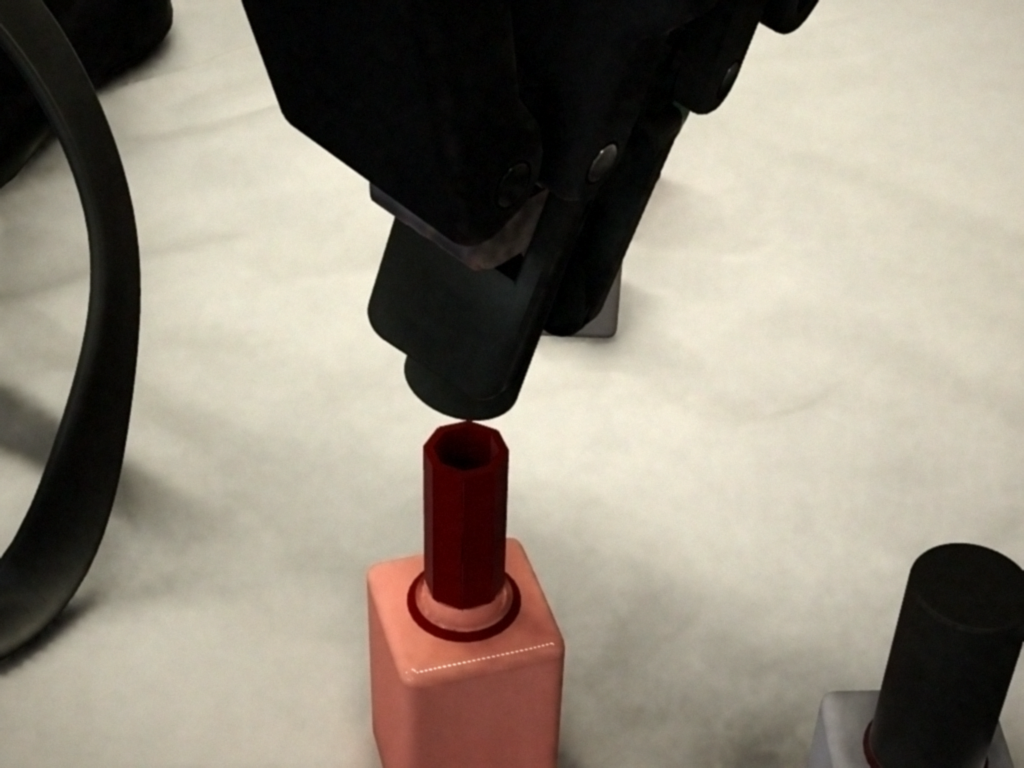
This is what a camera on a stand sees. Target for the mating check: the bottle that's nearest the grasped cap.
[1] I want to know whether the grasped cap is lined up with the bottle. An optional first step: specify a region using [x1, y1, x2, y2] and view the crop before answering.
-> [340, 270, 590, 520]
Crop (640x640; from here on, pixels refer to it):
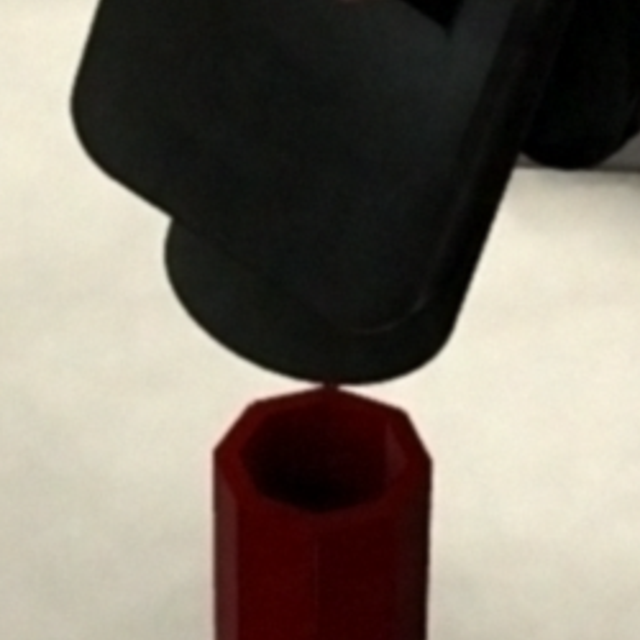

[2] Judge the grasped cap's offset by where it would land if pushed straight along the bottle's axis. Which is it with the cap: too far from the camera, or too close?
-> Too close to the camera, 1.3 mm.

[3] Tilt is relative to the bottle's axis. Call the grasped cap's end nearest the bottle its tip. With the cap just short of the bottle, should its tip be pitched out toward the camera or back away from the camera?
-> Out toward the camera

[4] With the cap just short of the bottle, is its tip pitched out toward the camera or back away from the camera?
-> Back away from the camera

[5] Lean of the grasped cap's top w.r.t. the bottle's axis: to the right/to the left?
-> right

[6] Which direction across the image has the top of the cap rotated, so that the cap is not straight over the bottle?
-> Right
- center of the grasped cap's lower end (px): (310, 281)
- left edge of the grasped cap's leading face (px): (162, 253)
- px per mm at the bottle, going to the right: 17.3
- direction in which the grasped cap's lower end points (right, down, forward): [-0.26, 0.71, 0.66]
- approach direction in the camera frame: [-0.03, 0.77, 0.64]
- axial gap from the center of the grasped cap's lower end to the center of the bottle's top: 14.3 mm
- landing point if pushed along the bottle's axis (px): (308, 472)
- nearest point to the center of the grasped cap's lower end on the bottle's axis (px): (325, 266)
